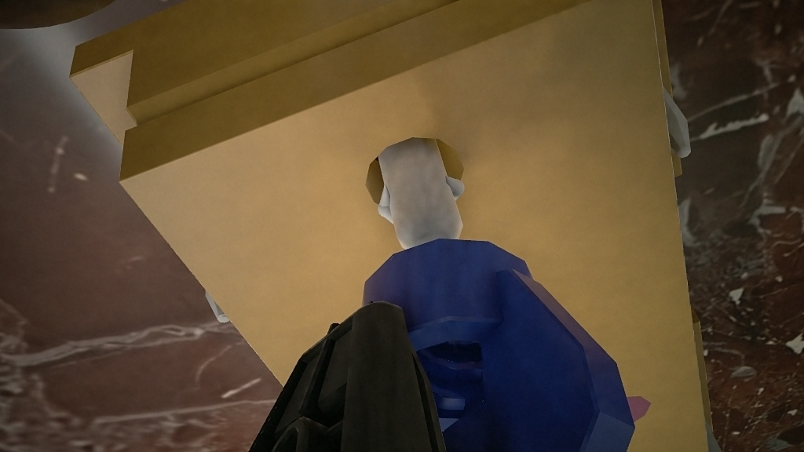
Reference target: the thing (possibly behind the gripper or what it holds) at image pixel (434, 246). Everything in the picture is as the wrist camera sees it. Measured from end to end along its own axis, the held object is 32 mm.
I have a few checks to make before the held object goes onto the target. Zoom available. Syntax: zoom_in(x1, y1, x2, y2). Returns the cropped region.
zoom_in(120, 52, 520, 452)
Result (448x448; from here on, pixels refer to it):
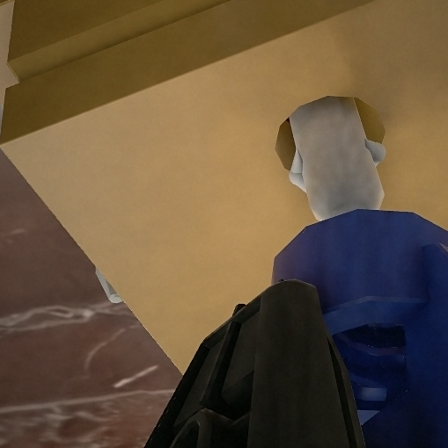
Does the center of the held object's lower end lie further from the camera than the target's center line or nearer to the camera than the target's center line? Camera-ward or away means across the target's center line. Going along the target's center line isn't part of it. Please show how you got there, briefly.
Leading end at (368, 276), target at (351, 217)
Gap along the axis ≈ 12.1 mm
Pushed straight on, it lands at (347, 200)
Its miss has a component of 17.7 px nearer to the camera
Scale that way ≈ 5.84 px/mm
Offset = 17.7 / 5.84 = 3.0 mm
Answer: nearer
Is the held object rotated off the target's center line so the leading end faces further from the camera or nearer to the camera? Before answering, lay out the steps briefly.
If it were straight, the held object would be seen about 50° from end-on
It's seen about 48° from end-on
Its tail end leans 50 - 48 = 2° nearer to the camera, so its leading end points further from the camera
Answer: further
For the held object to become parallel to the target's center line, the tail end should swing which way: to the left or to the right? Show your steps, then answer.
Leading end at (368, 276)
10 mm back along its center line: (376, 350)
If it were straight, that would be at (388, 350)
The difference has a component of 11.5 px to the left
At about 9.92 px/mm, that's 11.5 / 9.92 = 1.2 mm
Its tail end leans asin(1.2 / 10) = 7° that way, so its leading end points to the right
Answer: right
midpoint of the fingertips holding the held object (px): (365, 369)
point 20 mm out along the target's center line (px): (388, 350)
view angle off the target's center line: 46 deg
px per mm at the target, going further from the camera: 5.7
